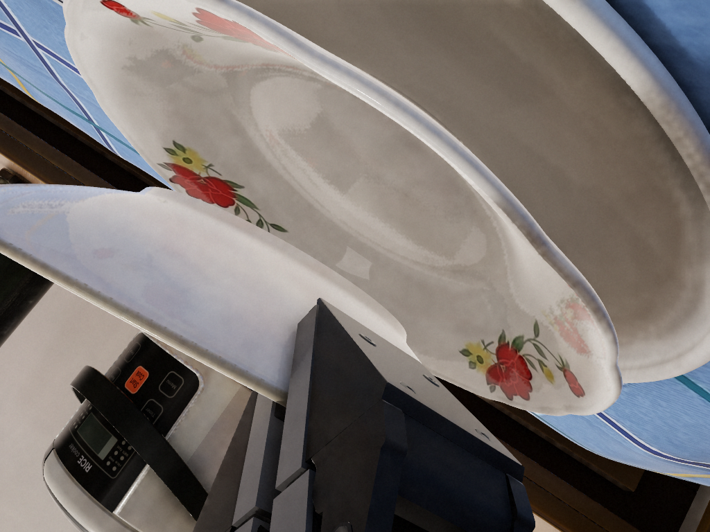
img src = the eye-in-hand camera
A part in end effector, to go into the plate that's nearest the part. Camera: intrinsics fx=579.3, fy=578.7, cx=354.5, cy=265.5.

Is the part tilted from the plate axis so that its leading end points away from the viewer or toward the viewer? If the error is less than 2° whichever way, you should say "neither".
neither

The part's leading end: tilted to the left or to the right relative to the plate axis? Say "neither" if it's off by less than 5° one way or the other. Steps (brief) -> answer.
Leading end at [275, 271]
30 mm back along its center line: [228, 353]
If it were straight, that would be at [218, 347]
The difference has a component of 11.8 px to the right
At about 3.23 px/mm, that's 11.8 / 3.23 = 3.7 mm
Its back end leans asin(3.7 / 30) = 7° that way, so its leading end points to the left
=> left

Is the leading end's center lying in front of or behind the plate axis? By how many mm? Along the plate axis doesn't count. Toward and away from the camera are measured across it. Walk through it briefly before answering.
Leading end at [275, 271], plate at [321, 246]
Gap along the axis ≈ 11.6 mm
Pushed straight in, it lands at [296, 243]
Its miss has a component of 12.5 px away from the viewer
Scale that way ≈ 0.79 px/mm
Offset = 12.5 / 0.79 = 15.8 mm
=> behind, 15.8 mm

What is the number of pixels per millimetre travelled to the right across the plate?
3.3

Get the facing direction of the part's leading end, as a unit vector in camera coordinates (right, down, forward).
[0.46, -0.86, 0.23]

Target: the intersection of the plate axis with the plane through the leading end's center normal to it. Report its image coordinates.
[299, 276]
